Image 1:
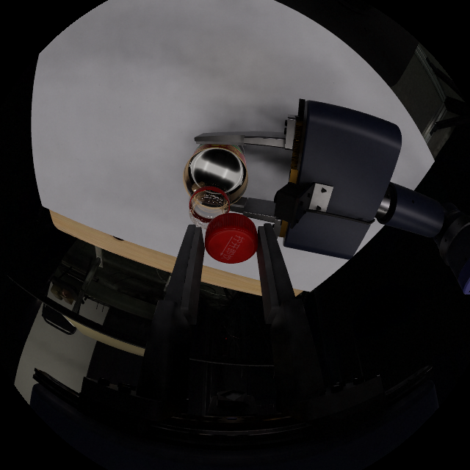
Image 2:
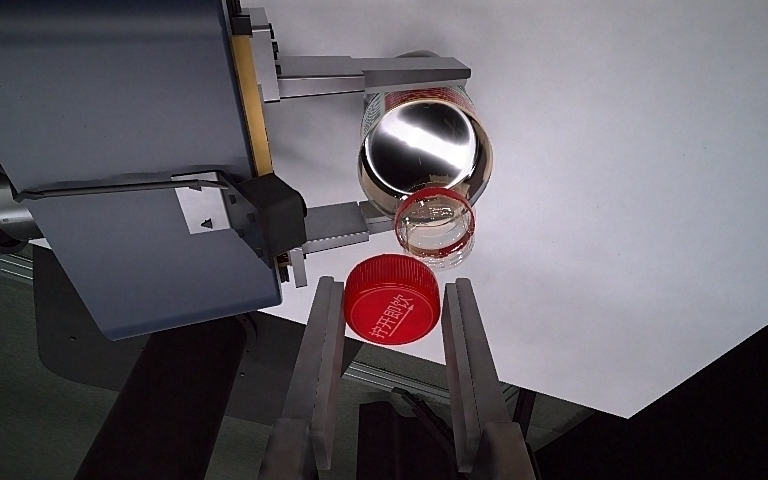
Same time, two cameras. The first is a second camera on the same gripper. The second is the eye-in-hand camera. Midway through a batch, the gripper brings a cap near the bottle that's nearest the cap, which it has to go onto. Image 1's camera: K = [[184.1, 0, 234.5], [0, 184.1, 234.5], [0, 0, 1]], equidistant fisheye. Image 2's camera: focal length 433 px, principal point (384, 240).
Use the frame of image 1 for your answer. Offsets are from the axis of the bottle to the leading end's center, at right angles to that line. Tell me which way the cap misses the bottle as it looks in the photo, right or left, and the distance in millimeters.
Right, 16 millimeters

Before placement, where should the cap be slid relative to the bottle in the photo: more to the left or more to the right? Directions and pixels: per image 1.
It should be slid more to the left.

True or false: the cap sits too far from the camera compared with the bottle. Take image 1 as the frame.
False

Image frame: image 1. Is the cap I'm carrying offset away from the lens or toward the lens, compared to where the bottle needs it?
It's offset toward the lens.

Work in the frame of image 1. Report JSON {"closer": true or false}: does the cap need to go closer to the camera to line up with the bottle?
{"closer": false}
